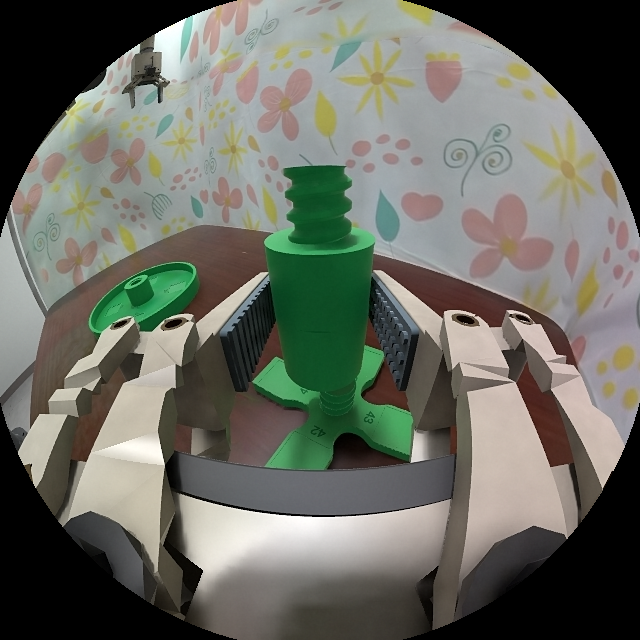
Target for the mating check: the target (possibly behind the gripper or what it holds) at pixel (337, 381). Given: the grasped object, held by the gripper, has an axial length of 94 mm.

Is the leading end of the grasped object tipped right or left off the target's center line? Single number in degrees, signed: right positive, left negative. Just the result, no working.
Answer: 1

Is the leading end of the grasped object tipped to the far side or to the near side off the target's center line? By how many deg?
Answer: 1° to the near side

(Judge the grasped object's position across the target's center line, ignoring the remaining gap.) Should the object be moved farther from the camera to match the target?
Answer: Yes
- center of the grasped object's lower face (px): (323, 360)
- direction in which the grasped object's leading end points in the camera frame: [0.03, 0.80, 0.60]
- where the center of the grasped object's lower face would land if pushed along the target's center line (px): (323, 384)
